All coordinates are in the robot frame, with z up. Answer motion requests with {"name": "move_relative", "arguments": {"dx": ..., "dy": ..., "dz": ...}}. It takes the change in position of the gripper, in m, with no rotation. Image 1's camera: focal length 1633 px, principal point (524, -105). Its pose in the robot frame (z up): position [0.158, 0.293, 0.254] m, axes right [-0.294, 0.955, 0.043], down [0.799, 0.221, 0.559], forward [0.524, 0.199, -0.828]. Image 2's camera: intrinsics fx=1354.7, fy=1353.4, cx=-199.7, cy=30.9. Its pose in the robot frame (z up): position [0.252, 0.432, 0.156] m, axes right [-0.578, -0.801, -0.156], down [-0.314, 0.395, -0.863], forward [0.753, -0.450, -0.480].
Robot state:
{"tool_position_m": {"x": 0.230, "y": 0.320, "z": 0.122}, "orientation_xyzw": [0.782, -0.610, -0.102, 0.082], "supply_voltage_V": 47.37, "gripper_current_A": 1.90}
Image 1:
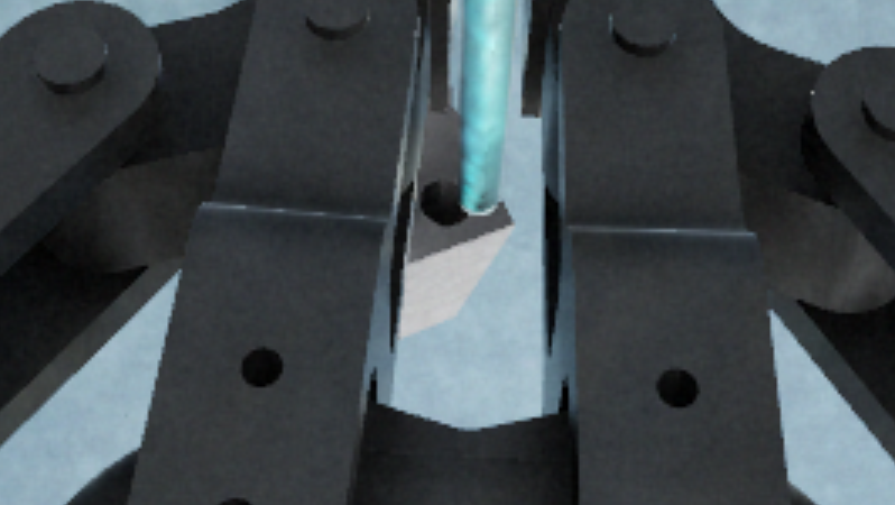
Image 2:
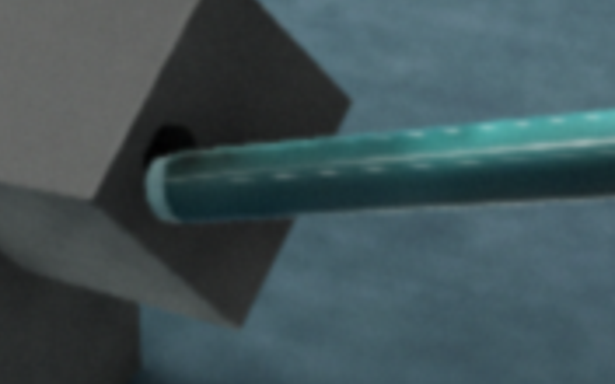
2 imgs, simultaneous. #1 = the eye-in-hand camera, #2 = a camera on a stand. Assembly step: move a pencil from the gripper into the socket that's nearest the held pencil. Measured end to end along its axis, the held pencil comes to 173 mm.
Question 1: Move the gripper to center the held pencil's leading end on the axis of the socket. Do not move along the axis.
{"name": "move_relative", "arguments": {"dx": 0.000, "dy": -0.005, "dz": 0.001}}
